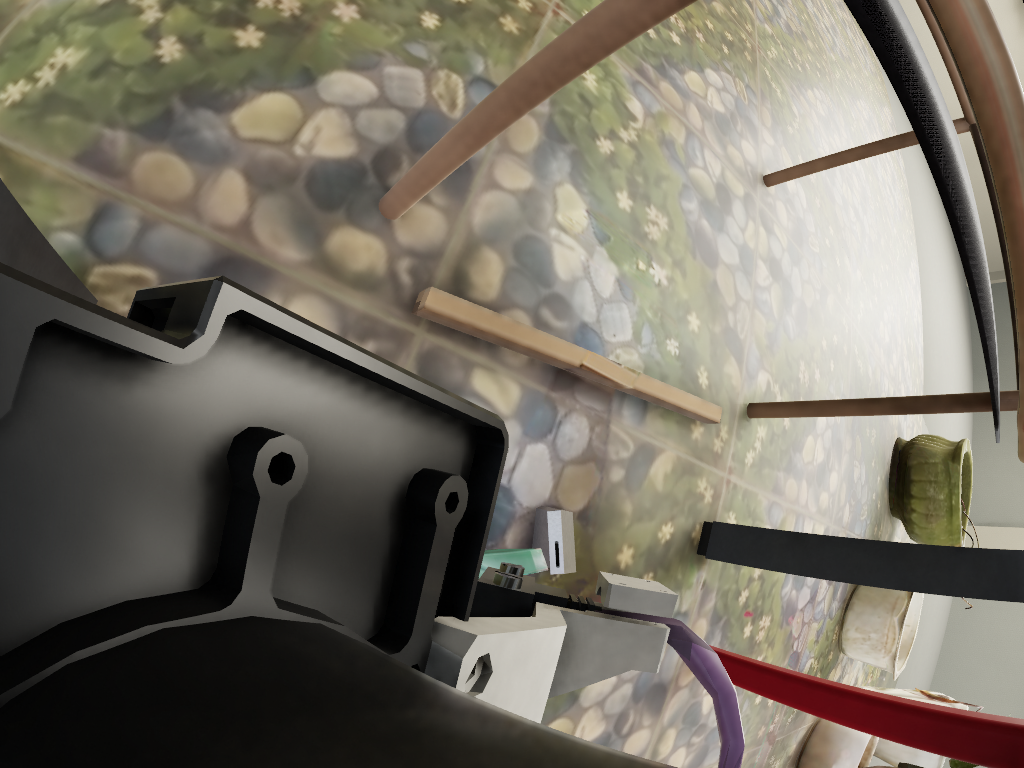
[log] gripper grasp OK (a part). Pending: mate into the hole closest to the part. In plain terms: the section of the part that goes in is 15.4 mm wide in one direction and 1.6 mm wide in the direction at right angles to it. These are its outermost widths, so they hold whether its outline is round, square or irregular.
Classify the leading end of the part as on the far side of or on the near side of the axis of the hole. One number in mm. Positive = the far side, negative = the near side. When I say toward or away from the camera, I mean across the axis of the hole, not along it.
-0.7

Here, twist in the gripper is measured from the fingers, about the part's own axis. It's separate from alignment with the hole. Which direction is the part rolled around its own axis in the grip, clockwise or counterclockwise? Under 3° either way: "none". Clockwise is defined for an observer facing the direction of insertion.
counterclockwise

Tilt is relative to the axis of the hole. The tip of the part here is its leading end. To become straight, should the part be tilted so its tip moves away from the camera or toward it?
It should be tilted so its tip moves away from the camera.

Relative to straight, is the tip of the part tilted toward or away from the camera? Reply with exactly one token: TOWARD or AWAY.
TOWARD

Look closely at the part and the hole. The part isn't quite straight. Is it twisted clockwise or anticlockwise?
anticlockwise

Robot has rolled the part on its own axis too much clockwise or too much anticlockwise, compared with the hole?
anticlockwise

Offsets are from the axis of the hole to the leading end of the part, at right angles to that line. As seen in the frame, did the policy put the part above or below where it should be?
Below

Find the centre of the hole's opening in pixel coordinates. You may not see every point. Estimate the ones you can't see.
x=557, y=554

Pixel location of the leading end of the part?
x=543, y=559

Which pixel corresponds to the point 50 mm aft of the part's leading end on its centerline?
x=507, y=562

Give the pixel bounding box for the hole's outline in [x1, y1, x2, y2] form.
[555, 542, 559, 565]

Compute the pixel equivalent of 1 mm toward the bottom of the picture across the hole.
1.4

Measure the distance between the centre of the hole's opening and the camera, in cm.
36.1 cm

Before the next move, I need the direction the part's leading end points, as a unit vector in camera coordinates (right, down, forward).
[0.45, 0.27, 0.85]

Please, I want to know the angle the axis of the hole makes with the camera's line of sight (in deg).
18°

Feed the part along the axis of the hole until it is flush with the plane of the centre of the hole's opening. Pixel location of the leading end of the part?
x=558, y=558

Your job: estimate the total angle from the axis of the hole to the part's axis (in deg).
4°
